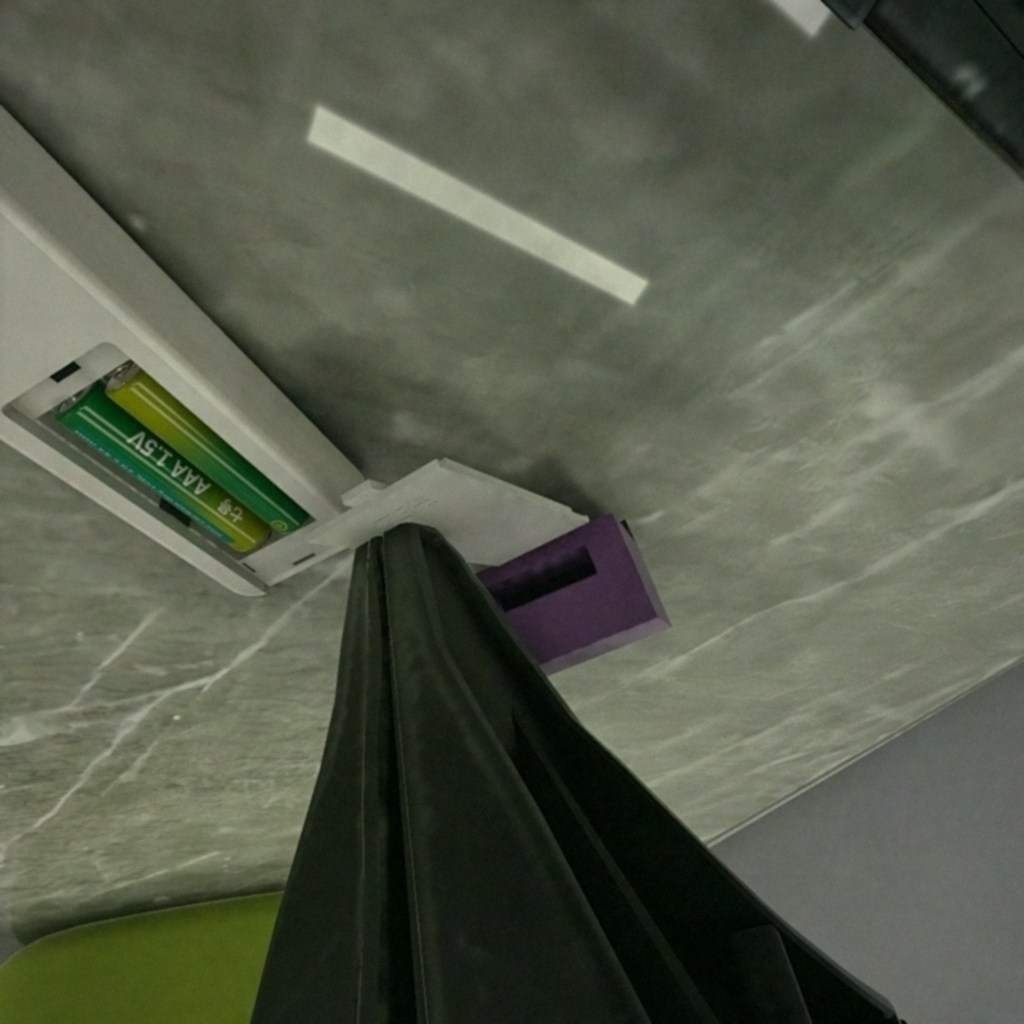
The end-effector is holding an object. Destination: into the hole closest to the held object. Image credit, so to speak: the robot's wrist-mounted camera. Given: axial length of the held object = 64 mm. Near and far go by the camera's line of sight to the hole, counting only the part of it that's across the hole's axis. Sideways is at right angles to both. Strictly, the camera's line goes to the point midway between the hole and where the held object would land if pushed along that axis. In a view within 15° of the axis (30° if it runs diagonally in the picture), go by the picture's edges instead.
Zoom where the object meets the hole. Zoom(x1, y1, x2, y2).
zoom(350, 340, 730, 720)
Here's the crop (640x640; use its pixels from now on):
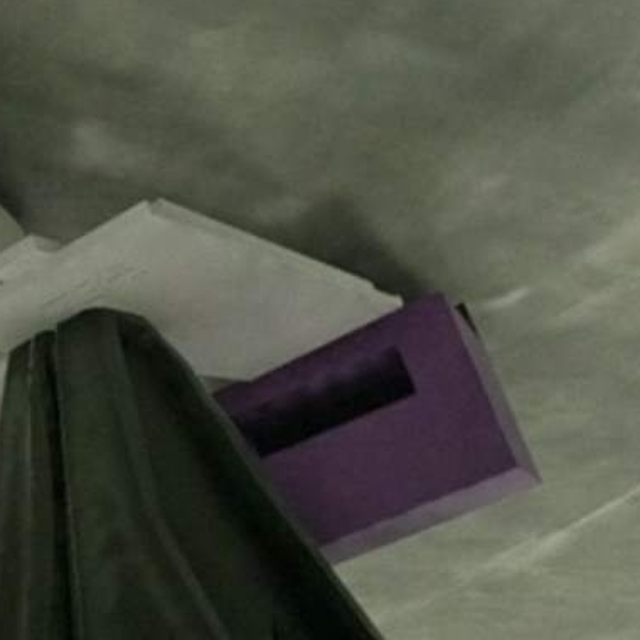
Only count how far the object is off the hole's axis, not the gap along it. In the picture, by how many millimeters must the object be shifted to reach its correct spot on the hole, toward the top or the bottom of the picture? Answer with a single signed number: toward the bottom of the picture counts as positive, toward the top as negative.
+9 mm
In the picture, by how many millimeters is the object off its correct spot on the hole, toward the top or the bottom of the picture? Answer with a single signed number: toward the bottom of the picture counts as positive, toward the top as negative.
-9 mm
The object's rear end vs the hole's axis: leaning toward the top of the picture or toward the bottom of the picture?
Down
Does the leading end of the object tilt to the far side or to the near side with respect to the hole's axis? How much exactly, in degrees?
3.7 deg to the near side
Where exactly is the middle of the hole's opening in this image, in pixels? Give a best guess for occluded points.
[310, 410]
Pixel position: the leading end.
[325, 339]
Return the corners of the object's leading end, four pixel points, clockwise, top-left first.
[250, 369], [399, 296], [404, 308], [255, 380]
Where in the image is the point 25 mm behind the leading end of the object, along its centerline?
[238, 319]
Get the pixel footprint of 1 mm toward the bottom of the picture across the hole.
7.5
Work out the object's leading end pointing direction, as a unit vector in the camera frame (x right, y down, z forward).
[0.43, 0.13, 0.89]
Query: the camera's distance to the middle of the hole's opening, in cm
14.0 cm
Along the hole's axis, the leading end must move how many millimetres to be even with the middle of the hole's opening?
2 mm
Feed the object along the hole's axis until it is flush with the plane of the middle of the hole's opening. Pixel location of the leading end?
[328, 341]
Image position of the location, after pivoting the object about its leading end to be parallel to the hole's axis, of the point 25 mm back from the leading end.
[263, 298]
